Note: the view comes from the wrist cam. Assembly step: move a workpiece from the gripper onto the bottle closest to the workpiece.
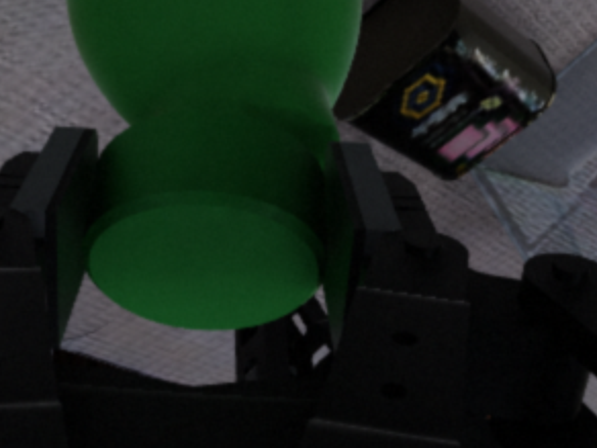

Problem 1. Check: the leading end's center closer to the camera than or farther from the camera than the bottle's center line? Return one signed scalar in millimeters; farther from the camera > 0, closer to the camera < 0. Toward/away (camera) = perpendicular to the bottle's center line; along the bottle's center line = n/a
-5.2
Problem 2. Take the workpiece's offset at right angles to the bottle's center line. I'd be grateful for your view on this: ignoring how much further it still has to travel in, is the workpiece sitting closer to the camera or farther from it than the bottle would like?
closer
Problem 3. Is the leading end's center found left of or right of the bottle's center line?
left
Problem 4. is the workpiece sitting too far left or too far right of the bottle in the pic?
too far left
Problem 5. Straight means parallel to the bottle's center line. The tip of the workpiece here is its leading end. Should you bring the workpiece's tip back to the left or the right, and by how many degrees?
The left, 10°
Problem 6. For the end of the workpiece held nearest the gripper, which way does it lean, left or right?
left
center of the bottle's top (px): (252, 174)
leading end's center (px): (209, 189)
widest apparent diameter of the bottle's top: 182 px
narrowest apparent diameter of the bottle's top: 116 px
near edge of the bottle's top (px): (242, 112)
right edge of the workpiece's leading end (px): (325, 183)
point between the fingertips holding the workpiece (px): (208, 200)
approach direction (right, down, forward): [-0.10, -0.67, 0.74]
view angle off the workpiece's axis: 52°
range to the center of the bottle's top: 16.9 cm
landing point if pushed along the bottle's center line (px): (205, 164)
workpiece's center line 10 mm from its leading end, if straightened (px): (216, 235)
